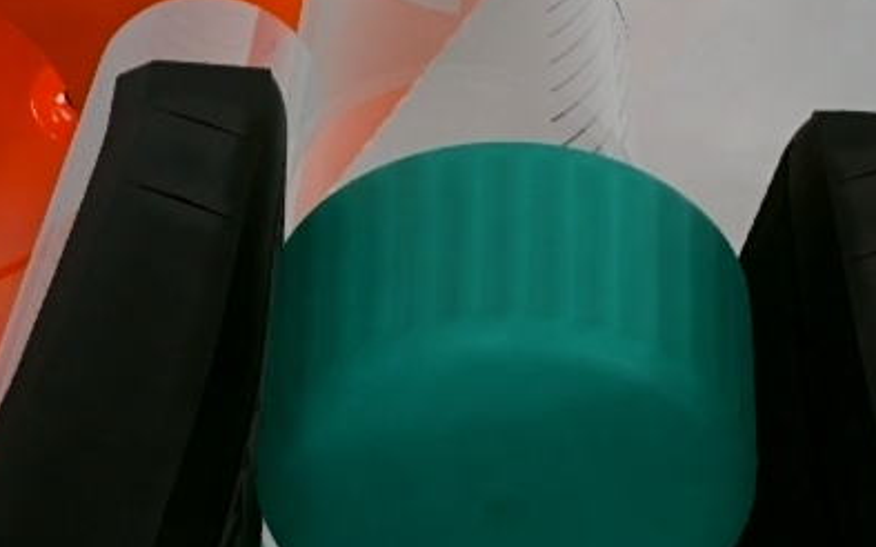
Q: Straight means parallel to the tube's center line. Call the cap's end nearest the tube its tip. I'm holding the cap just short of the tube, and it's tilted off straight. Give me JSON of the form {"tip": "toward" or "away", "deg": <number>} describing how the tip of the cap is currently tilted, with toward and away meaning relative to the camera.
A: {"tip": "toward", "deg": 8}
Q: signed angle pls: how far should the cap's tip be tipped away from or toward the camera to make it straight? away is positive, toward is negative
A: +8°
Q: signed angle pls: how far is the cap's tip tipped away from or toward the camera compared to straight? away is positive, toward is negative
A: -8°
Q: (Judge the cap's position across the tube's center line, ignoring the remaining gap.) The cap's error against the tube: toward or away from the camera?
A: Away
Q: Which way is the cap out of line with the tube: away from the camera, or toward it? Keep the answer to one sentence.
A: It is out of line away from the camera.
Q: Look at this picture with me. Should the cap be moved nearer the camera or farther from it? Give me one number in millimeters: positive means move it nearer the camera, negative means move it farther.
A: +2.9 mm
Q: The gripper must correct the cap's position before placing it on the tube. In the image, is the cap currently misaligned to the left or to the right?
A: To the right
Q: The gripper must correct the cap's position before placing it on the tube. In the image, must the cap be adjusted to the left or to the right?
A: To the left
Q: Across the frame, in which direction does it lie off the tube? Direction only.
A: right
